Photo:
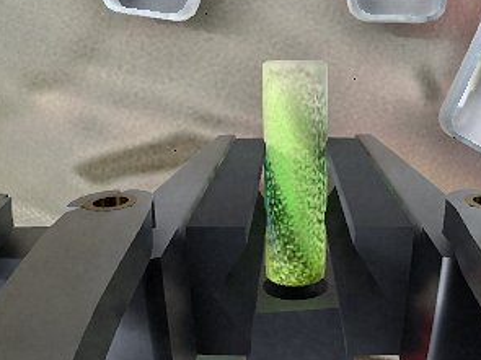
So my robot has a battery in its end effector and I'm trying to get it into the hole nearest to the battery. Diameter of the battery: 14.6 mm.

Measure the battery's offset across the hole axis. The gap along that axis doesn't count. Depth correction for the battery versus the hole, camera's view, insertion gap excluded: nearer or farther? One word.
farther
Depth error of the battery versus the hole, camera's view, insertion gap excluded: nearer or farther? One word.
nearer
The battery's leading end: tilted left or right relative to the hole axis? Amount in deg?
left, 1°
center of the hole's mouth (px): (295, 285)
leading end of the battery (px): (295, 275)
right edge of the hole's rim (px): (328, 284)
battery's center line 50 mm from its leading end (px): (294, 70)
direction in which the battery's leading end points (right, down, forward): [0.02, 0.95, 0.31]
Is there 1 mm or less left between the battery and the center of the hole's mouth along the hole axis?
no
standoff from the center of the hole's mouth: 4.0 mm
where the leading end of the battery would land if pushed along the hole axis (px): (295, 289)
